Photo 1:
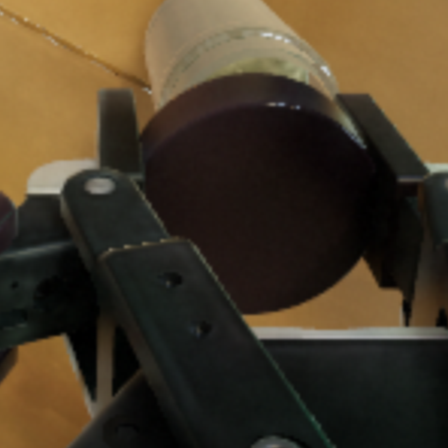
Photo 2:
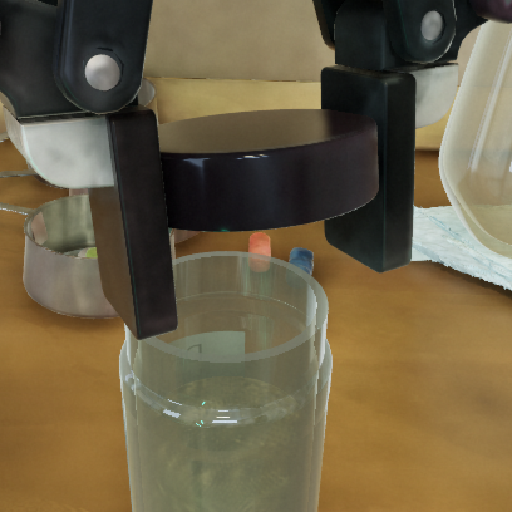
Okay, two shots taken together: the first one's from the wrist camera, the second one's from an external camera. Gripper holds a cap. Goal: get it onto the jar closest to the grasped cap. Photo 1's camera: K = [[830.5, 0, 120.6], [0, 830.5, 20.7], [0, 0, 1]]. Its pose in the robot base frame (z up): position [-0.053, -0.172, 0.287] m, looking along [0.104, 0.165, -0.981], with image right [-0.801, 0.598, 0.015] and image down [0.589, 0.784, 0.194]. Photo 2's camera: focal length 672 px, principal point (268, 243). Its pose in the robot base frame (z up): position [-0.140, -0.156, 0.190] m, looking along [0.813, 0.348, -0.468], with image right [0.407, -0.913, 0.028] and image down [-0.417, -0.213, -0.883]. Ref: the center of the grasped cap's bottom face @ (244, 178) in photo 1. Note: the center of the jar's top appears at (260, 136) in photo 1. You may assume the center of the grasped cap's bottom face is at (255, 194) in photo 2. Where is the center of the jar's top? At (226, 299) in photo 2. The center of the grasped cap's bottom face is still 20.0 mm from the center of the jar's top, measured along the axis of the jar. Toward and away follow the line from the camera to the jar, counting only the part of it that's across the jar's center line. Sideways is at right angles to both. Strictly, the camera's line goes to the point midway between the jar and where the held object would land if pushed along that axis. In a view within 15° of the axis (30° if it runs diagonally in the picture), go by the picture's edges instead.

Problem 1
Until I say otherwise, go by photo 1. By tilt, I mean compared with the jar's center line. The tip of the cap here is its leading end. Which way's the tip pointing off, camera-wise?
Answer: Toward the camera.
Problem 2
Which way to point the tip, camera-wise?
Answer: Away from the camera.
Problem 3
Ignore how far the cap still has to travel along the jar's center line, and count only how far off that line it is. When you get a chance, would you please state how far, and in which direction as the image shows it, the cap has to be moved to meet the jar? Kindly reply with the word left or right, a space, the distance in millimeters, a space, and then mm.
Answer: right 6.4 mm
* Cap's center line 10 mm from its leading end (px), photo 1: (253, 209)
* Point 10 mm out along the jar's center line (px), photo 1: (269, 153)
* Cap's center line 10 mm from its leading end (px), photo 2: (251, 139)
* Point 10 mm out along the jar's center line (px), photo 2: (226, 253)
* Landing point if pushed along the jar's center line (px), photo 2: (253, 288)
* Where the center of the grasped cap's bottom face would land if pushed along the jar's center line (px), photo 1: (229, 142)
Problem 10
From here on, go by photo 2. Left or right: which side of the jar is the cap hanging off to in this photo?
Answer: right
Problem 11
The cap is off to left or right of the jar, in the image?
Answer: Right
